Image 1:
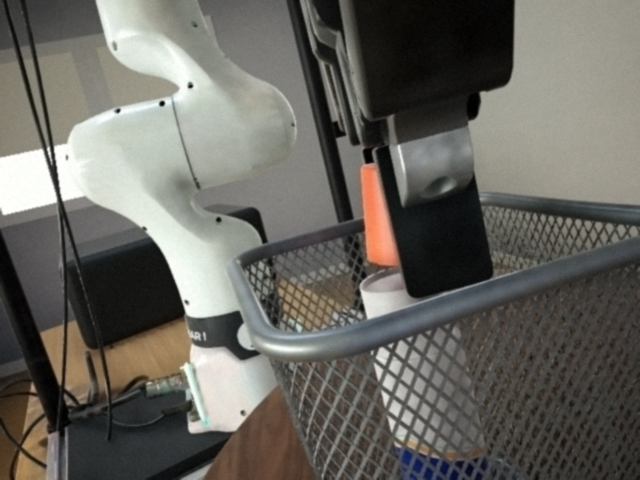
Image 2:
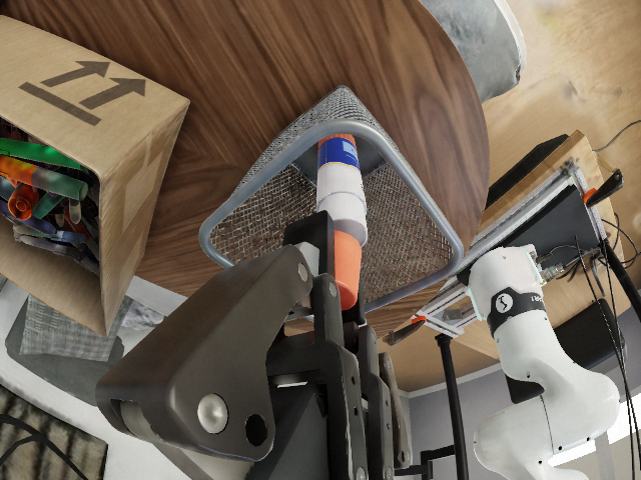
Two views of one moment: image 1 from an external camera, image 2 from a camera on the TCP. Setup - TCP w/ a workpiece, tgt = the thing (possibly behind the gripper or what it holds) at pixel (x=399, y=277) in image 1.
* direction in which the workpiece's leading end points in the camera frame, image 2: [0.15, -0.75, 0.65]
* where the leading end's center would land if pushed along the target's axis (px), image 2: [332, 241]
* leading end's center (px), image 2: [332, 249]

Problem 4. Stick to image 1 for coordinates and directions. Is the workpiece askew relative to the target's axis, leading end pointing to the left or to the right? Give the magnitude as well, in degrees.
left, 9°

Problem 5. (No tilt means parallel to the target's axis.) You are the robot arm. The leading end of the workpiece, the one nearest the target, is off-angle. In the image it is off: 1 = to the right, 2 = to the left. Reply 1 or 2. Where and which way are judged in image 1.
2
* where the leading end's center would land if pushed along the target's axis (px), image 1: [419, 271]
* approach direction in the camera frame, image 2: [0.02, -0.70, 0.72]
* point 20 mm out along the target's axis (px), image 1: [383, 208]
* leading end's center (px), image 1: [415, 254]

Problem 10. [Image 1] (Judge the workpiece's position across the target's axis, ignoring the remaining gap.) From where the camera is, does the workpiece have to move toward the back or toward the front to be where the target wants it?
front
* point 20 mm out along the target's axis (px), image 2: [344, 270]
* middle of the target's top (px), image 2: [343, 237]

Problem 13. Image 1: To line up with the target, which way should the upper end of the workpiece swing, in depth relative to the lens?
Toward the lens

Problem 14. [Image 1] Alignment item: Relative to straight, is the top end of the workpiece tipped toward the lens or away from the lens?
The top end is tipped 2° away from the lens.

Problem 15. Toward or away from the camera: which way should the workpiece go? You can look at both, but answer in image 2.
Toward the camera

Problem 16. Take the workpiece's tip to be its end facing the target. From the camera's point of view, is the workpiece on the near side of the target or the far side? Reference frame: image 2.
The far side.
